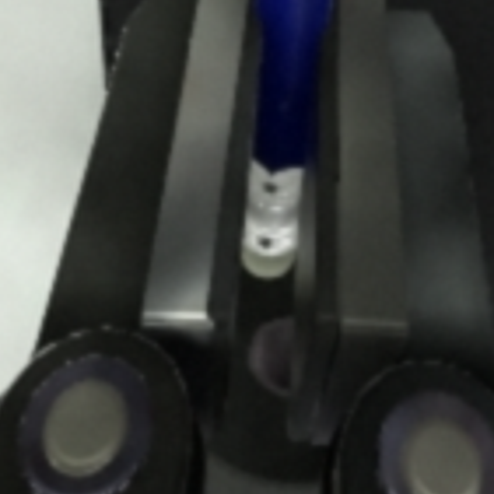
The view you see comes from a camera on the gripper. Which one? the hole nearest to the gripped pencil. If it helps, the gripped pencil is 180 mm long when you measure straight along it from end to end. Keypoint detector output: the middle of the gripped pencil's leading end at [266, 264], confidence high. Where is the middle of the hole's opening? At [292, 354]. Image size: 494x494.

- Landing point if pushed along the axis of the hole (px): [262, 325]
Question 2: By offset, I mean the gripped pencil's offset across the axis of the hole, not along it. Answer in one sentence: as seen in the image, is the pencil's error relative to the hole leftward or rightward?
Its error is leftward.
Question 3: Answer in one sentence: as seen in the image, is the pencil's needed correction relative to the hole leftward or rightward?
Its needed correction is rightward.
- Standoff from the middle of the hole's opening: 8.9 mm
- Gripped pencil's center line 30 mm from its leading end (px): [289, 46]
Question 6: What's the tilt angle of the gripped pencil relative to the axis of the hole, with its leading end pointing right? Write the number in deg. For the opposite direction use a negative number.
-1
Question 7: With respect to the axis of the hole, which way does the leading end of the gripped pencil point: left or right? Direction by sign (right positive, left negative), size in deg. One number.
-1
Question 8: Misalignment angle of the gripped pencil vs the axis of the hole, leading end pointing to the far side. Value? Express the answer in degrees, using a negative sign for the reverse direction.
6
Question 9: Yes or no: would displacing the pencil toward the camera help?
Yes
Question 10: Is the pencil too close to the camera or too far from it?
Too far
